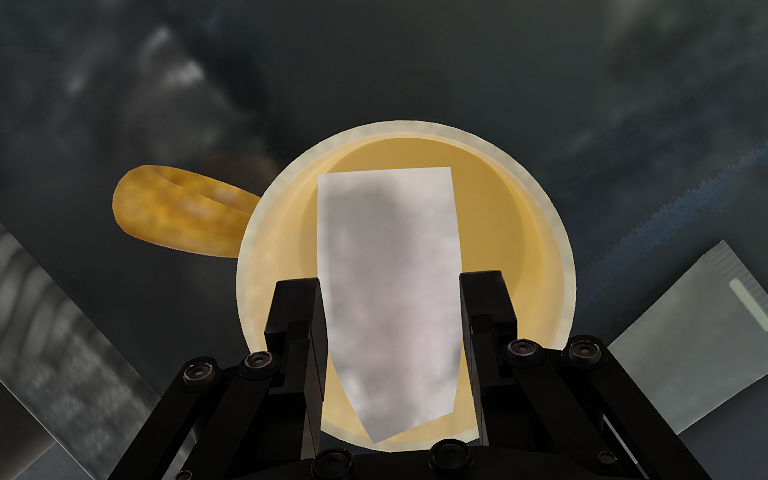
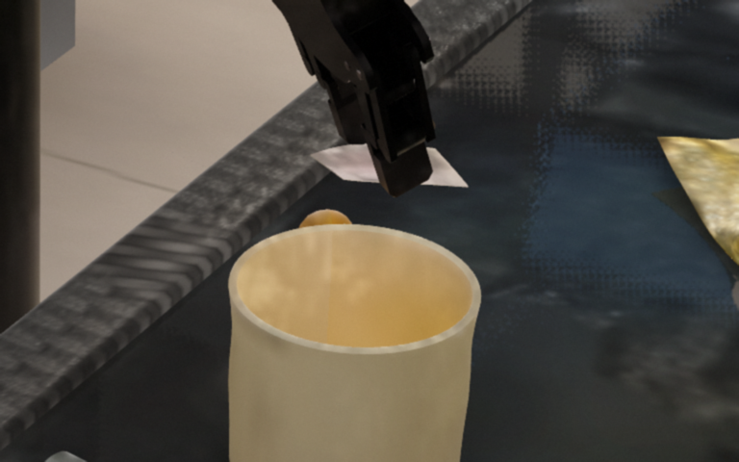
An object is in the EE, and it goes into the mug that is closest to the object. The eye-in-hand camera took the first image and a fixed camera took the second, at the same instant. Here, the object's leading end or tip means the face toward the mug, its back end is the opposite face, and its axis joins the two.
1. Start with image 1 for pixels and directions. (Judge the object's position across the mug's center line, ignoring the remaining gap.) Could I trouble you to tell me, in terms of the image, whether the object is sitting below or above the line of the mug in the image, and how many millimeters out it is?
Above, 4.8 mm
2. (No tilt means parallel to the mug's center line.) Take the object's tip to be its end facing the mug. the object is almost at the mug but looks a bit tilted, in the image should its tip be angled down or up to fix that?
its tip should be angled up.
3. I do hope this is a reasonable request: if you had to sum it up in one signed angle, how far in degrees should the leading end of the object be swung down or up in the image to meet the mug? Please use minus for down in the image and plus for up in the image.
+15°
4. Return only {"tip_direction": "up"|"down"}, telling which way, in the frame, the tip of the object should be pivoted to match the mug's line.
{"tip_direction": "up"}
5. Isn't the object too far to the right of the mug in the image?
No
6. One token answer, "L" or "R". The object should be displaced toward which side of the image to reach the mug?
R
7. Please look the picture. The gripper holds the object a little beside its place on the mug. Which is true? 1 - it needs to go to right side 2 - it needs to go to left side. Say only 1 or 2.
1
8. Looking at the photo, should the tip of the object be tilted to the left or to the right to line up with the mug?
To the right.
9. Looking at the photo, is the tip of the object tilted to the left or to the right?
To the left.
